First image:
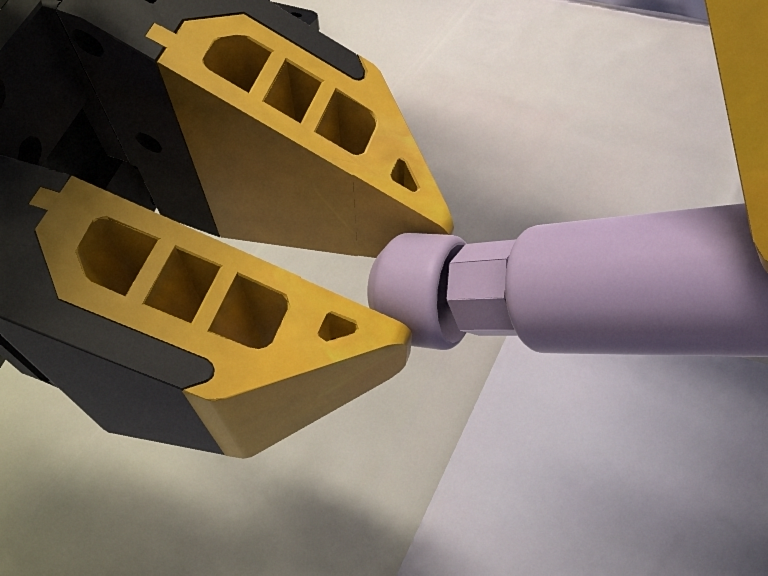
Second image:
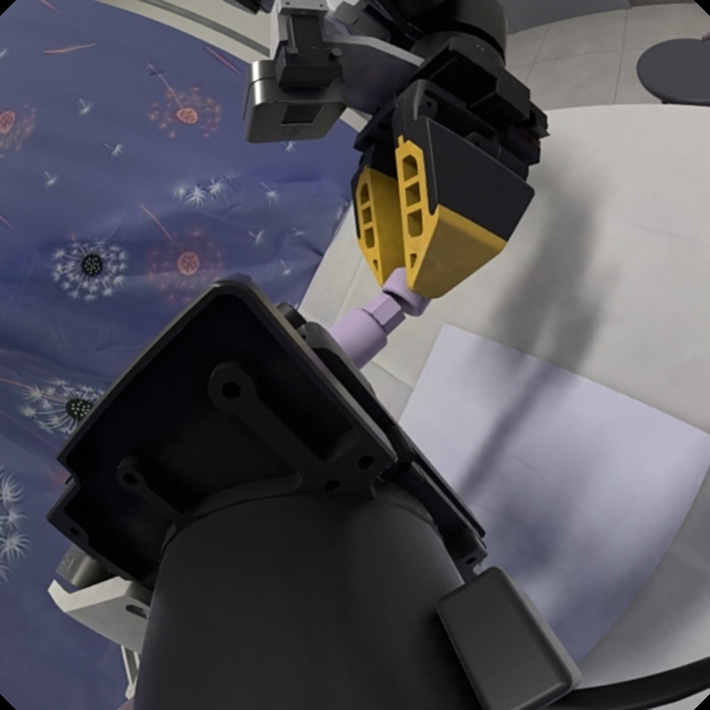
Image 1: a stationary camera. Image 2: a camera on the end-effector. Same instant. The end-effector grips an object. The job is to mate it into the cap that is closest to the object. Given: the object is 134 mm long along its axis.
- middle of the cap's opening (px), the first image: (457, 293)
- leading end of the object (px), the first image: (472, 290)
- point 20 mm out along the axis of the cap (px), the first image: (564, 303)
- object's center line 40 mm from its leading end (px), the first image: (703, 279)
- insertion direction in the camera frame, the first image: [-0.87, -0.08, 0.48]
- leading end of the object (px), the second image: (391, 306)
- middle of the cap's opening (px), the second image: (400, 303)
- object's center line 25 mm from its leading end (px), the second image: (350, 344)
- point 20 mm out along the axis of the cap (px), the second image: (374, 339)
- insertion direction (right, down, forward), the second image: [0.58, -0.81, 0.09]
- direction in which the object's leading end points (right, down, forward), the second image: [0.72, -0.67, 0.18]
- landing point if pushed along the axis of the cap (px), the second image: (396, 300)
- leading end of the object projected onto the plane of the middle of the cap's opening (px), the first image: (453, 288)
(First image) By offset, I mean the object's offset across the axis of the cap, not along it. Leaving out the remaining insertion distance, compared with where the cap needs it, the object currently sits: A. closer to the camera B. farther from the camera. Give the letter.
A
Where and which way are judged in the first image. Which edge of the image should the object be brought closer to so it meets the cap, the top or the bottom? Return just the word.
bottom
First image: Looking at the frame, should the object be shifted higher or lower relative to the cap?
Lower
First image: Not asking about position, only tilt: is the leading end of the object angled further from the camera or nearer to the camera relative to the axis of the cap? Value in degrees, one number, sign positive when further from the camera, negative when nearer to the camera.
+11
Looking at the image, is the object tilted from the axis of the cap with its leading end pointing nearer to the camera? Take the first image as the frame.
no
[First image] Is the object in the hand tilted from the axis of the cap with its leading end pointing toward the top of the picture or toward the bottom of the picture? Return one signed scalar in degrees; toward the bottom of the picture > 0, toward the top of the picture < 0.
+7
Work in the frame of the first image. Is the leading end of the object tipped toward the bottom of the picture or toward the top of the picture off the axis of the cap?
down
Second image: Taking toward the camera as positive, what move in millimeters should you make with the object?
-0.6 mm
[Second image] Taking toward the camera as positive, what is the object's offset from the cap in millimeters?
0.6 mm
